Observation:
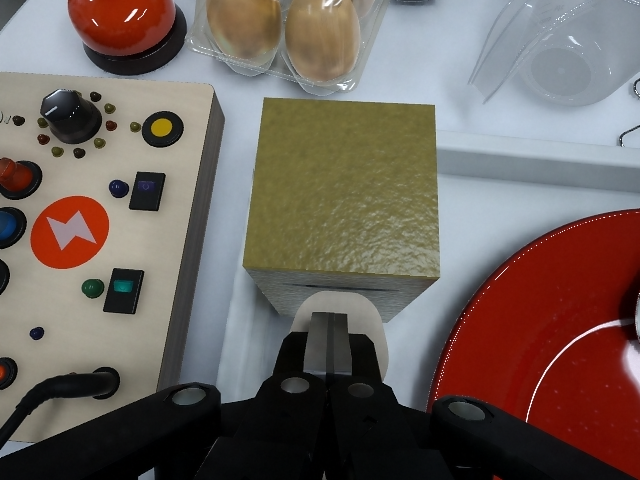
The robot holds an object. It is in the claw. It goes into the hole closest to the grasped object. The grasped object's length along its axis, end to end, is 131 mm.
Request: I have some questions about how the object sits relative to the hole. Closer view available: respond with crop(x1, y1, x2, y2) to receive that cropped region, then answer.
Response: crop(270, 230, 440, 400)
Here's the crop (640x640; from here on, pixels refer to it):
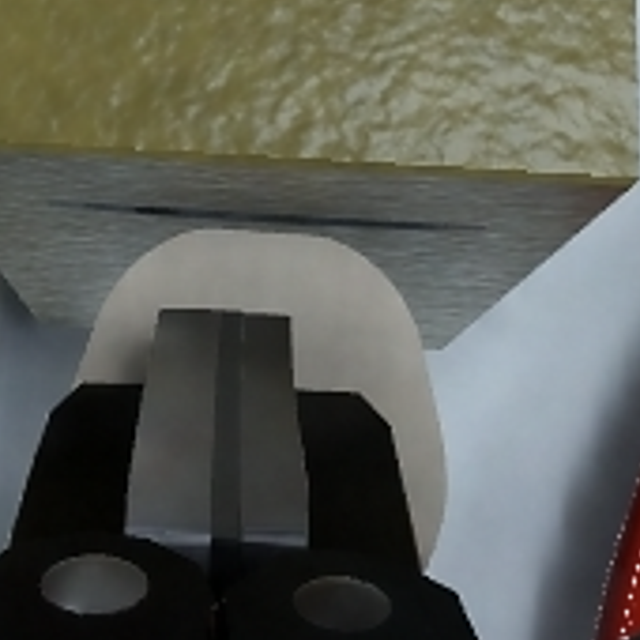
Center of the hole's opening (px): x=264, y=218
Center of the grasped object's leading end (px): x=264, y=233
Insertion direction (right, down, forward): [0.06, -0.95, 0.32]
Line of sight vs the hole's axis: 78 deg
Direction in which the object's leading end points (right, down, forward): [0.07, -0.94, 0.32]
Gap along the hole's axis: 3 mm
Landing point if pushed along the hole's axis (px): x=265, y=204

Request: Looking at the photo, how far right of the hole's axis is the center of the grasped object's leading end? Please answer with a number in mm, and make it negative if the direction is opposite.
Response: 0

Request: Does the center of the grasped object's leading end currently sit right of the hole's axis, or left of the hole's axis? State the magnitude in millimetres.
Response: 0 mm

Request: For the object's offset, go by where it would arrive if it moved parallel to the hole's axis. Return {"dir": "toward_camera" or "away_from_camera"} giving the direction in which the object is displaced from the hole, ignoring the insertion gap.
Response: {"dir": "toward_camera"}

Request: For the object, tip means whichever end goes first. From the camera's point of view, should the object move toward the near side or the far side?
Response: Toward the far side.

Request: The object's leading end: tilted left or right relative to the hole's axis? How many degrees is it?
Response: Right, 1 deg

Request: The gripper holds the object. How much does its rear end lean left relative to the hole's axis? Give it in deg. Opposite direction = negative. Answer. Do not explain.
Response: +1
